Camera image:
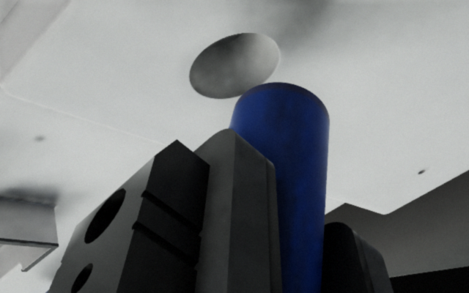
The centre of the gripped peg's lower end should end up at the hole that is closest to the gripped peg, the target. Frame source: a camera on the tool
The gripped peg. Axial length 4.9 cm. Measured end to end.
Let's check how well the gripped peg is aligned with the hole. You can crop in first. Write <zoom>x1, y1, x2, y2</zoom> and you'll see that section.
<zoom>140, 0, 350, 210</zoom>
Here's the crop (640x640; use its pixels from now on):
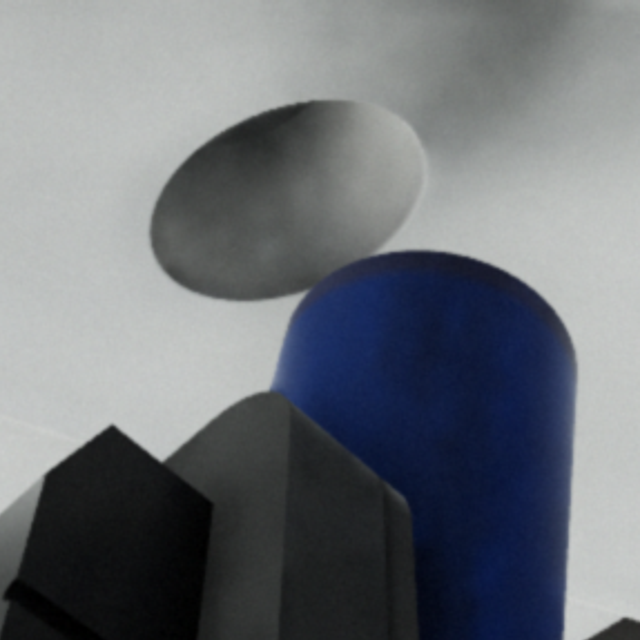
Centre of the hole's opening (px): (290, 208)
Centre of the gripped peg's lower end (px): (428, 364)
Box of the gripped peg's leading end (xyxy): [284, 244, 577, 469]
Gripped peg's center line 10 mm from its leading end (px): (407, 492)
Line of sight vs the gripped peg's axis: 41 degrees
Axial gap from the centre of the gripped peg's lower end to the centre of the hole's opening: 13.0 mm
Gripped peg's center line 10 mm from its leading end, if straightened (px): (493, 515)
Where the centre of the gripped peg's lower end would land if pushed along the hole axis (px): (355, 192)
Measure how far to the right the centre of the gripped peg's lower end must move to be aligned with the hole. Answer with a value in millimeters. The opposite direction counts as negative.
-3.9
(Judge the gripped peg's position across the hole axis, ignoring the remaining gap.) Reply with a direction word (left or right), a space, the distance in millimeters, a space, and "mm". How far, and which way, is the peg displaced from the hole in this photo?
right 3.9 mm
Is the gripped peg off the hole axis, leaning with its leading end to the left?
No
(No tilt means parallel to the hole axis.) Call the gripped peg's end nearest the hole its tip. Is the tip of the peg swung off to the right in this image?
Yes.
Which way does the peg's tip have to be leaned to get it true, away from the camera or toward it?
Toward
